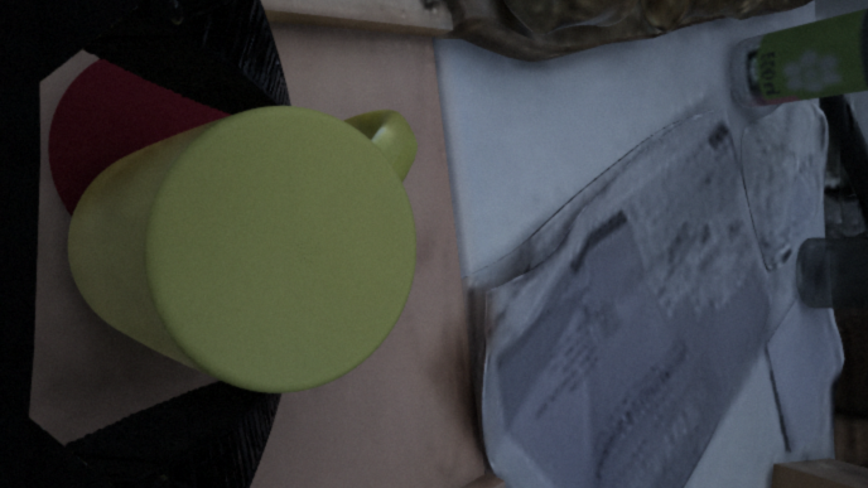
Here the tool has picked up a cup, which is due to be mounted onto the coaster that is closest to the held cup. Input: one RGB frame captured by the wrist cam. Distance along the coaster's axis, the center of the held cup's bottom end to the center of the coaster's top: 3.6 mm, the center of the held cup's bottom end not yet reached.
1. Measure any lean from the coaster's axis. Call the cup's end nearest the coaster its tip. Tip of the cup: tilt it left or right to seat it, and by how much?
Right by 3°

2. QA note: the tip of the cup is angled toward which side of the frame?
Left

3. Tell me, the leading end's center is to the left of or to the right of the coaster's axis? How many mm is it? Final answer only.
left, 2.7 mm

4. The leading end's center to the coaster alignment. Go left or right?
right

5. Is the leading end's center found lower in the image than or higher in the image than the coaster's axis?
lower

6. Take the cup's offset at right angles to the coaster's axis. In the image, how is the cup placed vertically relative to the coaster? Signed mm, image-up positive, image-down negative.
-33.7 mm
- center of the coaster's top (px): [192, 160]
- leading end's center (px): [188, 245]
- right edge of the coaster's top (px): [303, 168]
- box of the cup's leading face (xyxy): [67, 144, 283, 344]
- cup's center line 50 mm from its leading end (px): [241, 248]
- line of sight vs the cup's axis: 18 degrees
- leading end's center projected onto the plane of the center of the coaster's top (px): [186, 244]
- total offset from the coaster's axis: 33.8 mm
